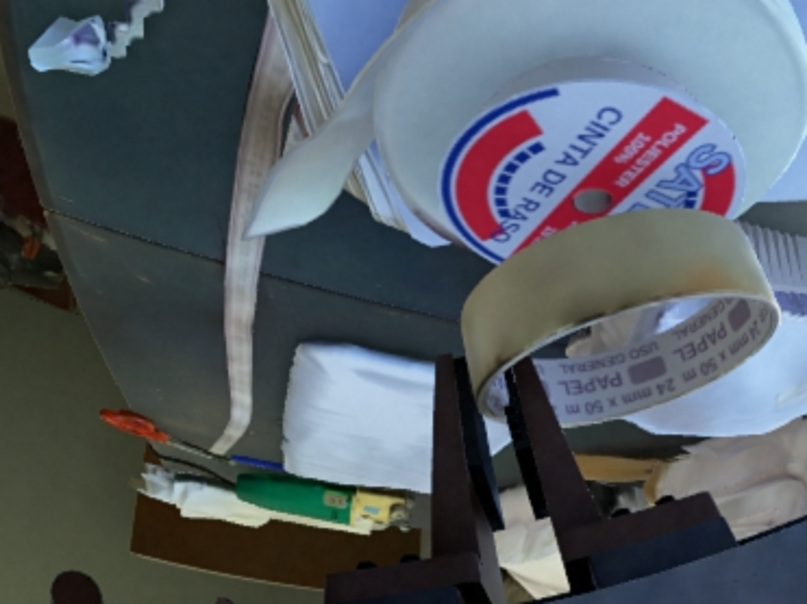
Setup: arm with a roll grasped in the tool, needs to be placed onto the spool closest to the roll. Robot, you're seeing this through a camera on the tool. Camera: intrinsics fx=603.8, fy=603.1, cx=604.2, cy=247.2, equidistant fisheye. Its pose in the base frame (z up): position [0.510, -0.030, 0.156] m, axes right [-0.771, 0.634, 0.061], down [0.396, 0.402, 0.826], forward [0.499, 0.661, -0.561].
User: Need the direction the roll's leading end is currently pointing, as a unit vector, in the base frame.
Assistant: [0.13, -0.16, -0.98]

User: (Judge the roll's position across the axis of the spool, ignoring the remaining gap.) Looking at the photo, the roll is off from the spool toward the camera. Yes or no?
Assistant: No

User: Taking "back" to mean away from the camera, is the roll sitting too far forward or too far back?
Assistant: too far back

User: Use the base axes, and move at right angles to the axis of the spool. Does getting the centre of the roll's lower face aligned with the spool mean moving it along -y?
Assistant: yes

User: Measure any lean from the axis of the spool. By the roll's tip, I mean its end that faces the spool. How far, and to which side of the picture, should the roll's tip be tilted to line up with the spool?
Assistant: 12° to the right

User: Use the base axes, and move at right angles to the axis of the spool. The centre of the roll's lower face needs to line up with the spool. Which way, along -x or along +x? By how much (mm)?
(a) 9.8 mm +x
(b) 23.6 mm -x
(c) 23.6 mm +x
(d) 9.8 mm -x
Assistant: d

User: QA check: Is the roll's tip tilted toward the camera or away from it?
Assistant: The tip is tilted 3° toward the camera.

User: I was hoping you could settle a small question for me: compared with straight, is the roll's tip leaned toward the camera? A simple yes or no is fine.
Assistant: Yes
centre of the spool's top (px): (593, 202)
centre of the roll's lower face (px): (609, 299)
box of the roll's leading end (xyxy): [460, 206, 749, 362]
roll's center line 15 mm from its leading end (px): (625, 349)
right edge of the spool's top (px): (749, 192)
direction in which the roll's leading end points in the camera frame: [-0.27, -0.82, 0.51]
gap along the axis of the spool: 18.0 mm
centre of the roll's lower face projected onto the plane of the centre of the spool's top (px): (605, 243)
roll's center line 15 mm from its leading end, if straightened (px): (613, 350)
